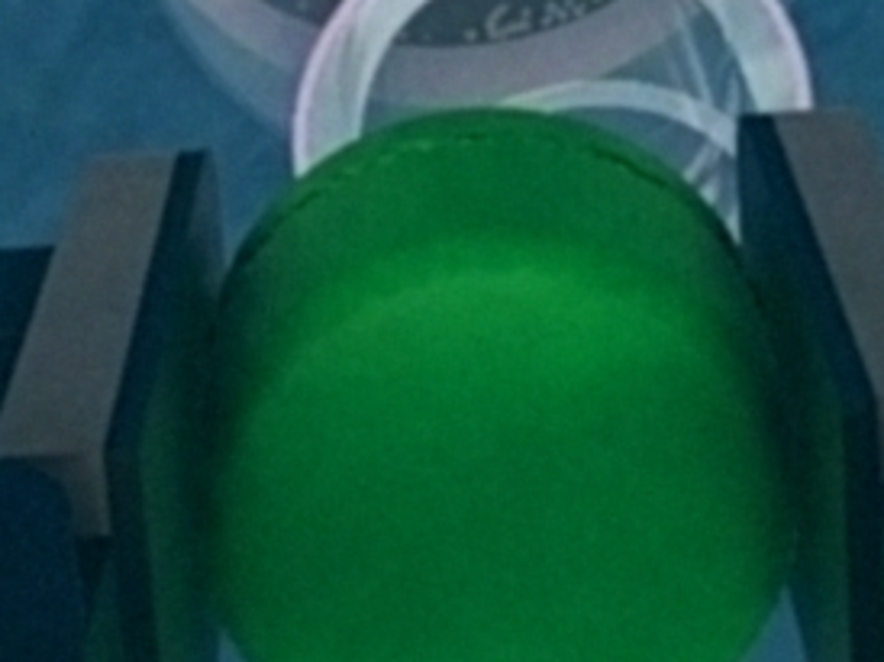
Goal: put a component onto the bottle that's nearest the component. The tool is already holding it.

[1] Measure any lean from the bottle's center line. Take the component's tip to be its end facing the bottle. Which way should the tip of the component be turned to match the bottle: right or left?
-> Left
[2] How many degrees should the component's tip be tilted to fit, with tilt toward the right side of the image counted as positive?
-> -3°
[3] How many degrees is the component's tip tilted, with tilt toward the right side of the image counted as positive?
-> 3°
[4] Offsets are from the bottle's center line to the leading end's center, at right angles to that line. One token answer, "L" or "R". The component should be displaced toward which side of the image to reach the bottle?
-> R
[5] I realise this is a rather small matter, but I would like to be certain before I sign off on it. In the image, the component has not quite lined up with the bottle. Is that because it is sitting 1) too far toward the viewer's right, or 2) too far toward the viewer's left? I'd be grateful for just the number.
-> 2
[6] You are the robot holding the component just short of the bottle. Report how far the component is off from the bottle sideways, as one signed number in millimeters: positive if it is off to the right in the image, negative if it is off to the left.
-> -6.7 mm
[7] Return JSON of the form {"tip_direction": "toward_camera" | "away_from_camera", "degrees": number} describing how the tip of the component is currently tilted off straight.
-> {"tip_direction": "away_from_camera", "degrees": 7}
